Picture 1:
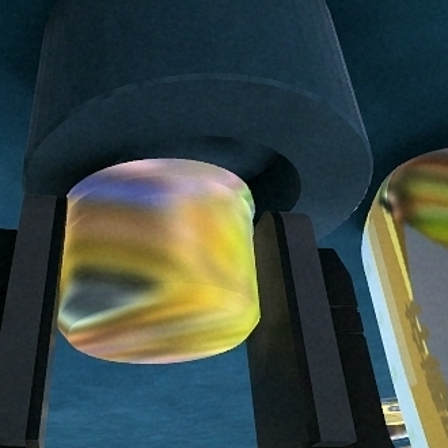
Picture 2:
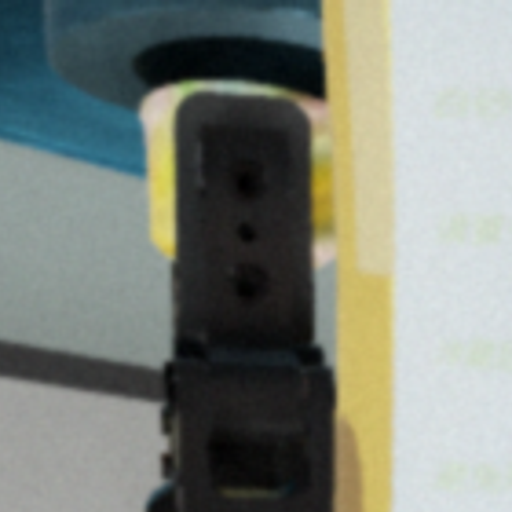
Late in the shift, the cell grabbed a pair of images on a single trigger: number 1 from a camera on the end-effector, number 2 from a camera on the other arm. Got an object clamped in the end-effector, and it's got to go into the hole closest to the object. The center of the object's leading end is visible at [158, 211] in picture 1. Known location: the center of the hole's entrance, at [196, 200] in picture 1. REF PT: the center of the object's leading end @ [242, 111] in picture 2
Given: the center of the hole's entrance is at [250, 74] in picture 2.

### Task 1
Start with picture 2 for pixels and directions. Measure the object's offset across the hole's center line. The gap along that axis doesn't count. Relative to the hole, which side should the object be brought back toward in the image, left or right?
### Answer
Right
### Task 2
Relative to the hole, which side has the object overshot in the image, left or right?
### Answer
Left
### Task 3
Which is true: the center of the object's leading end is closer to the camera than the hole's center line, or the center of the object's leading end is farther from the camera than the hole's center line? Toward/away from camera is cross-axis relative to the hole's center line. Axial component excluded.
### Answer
farther
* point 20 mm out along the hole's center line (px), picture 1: [203, 297]
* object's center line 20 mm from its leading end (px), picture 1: [160, 315]
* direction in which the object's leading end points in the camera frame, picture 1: [-0.03, -0.82, 0.57]
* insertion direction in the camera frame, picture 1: [-0.03, -0.81, 0.58]
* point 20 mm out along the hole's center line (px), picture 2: [252, 199]
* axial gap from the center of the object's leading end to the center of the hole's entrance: 4 mm
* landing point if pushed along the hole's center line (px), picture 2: [242, 88]
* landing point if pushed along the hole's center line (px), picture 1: [157, 194]
